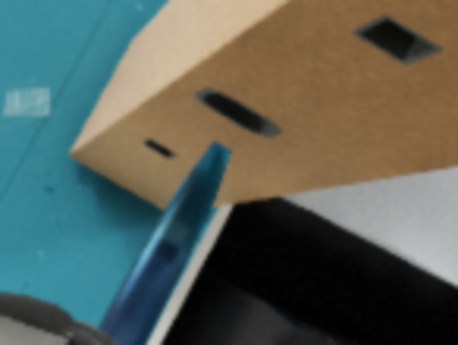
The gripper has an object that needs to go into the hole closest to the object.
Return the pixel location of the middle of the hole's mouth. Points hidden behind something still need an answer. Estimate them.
(237, 113)

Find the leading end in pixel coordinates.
(222, 146)

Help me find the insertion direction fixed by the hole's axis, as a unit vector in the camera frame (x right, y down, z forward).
[0.48, -0.87, 0.12]

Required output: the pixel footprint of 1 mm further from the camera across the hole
1.8

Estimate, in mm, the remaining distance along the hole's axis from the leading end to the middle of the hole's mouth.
7.3 mm

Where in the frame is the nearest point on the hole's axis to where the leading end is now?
(218, 149)

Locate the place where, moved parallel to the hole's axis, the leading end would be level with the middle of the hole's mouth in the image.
(241, 109)

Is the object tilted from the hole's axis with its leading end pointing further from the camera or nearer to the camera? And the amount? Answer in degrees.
Nearer, 1°

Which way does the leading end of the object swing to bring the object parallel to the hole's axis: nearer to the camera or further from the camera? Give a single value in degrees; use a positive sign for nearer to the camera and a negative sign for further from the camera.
-1

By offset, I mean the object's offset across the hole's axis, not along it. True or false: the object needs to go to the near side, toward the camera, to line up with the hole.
False

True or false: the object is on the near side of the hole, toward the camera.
True

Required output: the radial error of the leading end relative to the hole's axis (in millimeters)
2.8 mm
